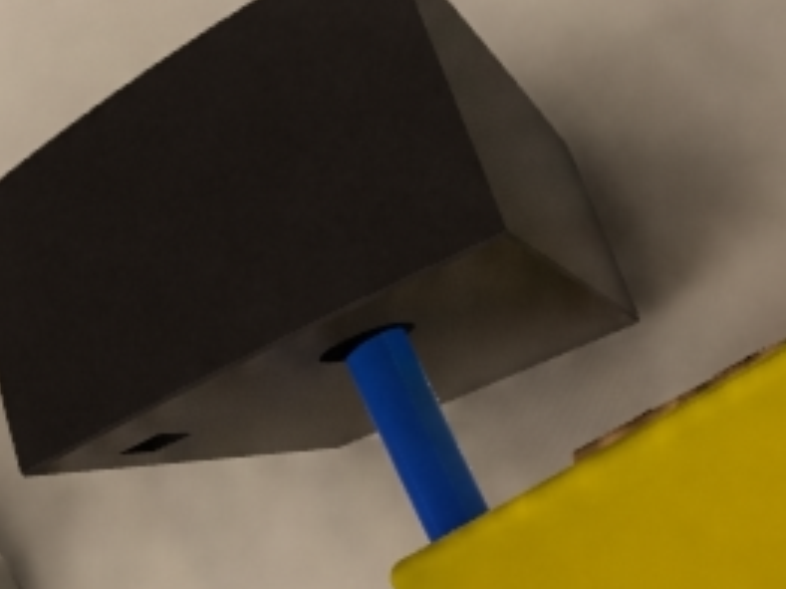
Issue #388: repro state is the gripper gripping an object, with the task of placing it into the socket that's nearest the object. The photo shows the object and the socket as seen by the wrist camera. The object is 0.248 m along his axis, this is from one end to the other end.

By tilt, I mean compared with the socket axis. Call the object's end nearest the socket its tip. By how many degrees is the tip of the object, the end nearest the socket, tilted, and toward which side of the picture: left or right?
5.9° to the left
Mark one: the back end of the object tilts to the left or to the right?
right
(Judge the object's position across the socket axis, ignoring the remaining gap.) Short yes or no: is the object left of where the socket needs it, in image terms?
No
